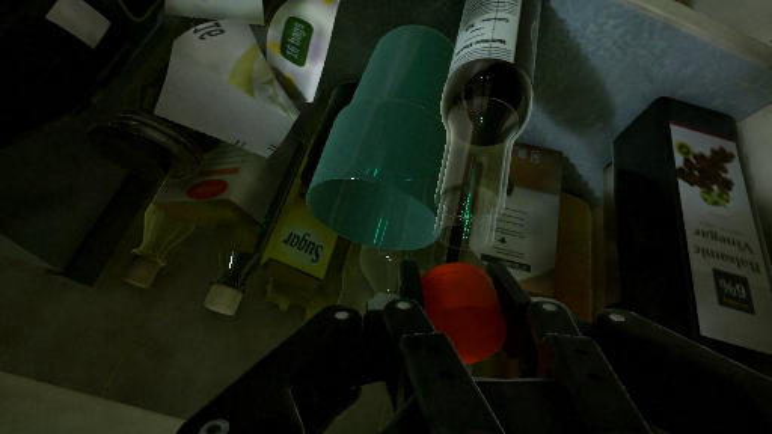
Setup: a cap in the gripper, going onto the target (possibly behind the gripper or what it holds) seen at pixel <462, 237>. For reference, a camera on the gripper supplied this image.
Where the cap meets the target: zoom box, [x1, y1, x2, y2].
[350, 170, 550, 370]
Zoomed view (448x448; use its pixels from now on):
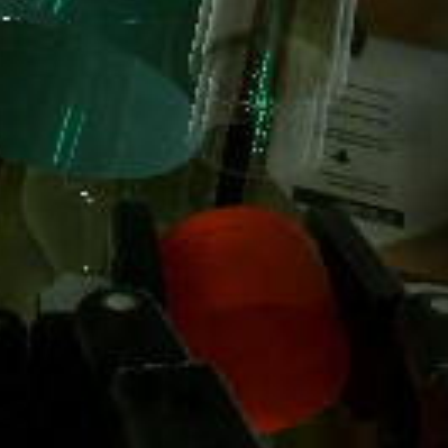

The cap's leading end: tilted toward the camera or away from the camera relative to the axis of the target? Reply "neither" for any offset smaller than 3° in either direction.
away

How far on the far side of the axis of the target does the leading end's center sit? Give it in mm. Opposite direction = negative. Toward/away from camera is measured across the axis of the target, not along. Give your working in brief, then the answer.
Leading end at (231, 274), target at (252, 150)
Gap along the axis ≈ 26.7 mm
Pushed straight on, it lands at (253, 143)
Its miss has a component of 7.0 px toward the camera
Scale that way ≈ 2.37 px/mm
Offset = 7.0 / 2.37 = 3.0 mm
So: -3.0
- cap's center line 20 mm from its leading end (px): (250, 361)
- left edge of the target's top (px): (186, 138)
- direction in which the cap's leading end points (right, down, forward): [-0.01, -0.54, 0.84]
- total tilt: 32°
